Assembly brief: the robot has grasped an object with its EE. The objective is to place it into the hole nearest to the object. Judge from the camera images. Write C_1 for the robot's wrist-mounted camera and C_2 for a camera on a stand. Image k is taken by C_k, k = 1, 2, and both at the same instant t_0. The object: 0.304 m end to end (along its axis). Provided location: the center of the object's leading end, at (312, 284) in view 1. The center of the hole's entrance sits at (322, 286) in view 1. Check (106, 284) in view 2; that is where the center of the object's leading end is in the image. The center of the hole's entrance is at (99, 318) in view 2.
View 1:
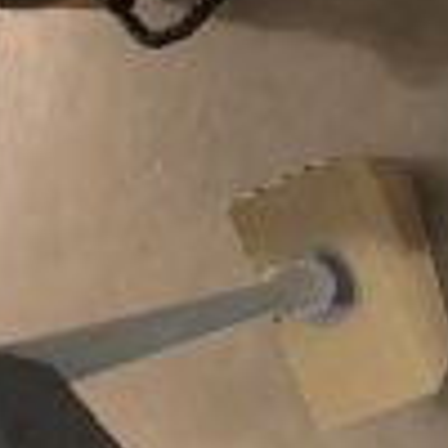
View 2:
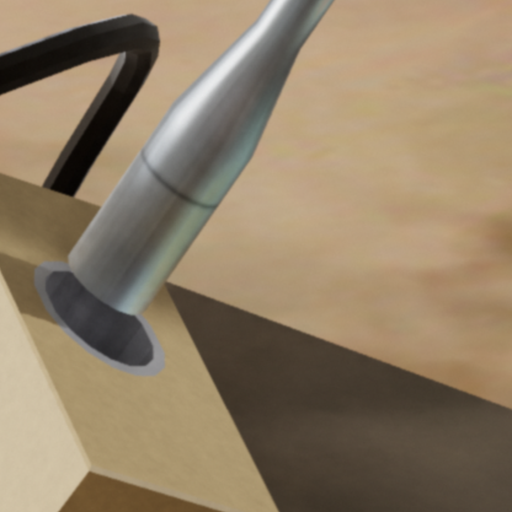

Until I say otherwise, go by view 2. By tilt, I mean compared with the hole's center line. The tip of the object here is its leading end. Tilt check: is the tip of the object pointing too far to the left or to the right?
right

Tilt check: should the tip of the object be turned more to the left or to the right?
left

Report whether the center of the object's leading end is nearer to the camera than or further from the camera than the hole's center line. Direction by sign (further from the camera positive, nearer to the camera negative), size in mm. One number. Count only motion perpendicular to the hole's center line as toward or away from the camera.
+1

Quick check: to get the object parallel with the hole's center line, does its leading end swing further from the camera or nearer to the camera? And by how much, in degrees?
further, 3.3°

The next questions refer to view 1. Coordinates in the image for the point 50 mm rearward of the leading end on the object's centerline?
(266, 292)

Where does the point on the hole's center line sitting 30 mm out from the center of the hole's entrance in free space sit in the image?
(301, 299)

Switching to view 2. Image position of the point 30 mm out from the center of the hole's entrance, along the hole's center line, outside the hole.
(209, 169)

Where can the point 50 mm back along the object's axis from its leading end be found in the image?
(282, 18)

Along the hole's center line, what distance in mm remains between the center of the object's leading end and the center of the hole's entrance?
5 mm

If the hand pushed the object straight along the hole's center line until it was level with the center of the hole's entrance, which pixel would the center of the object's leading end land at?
(88, 308)

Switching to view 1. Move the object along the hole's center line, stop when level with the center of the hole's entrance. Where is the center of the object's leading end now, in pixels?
(315, 282)

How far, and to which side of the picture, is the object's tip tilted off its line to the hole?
1.8° to the right
